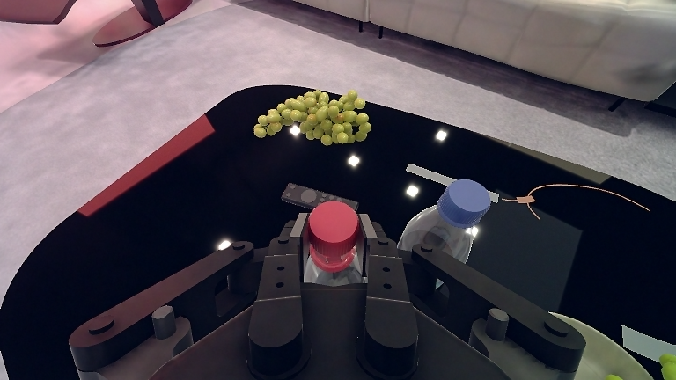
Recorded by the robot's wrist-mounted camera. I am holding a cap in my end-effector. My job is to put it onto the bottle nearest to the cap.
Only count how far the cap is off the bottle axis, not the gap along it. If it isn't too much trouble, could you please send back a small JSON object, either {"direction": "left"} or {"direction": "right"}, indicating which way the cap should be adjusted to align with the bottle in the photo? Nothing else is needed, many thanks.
{"direction": "left"}

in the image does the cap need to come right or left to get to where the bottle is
left

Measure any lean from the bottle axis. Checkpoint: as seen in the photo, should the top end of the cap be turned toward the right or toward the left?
left
